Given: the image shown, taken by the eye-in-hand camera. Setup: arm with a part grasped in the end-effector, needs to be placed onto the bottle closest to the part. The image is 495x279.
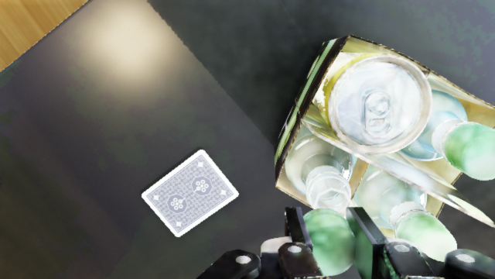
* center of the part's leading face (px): (322, 231)
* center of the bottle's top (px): (332, 206)
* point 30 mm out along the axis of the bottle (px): (343, 235)
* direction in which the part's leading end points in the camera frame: [0.03, -0.23, 0.97]
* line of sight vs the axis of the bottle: 26°
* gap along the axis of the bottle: 15.6 mm
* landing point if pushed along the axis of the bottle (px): (318, 216)
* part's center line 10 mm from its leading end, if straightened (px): (324, 242)
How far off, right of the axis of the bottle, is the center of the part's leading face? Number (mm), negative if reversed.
-8.7
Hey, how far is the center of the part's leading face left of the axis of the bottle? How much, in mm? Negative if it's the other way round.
8.7
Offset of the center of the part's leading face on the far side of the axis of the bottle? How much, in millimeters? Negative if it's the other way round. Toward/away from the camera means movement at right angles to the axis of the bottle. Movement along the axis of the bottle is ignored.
4.0
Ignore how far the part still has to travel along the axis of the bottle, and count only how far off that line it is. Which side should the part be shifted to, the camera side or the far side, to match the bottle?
The camera side, 4.0 mm.
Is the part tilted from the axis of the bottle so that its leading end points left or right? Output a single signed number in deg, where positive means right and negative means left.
-4
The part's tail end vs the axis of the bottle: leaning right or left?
right
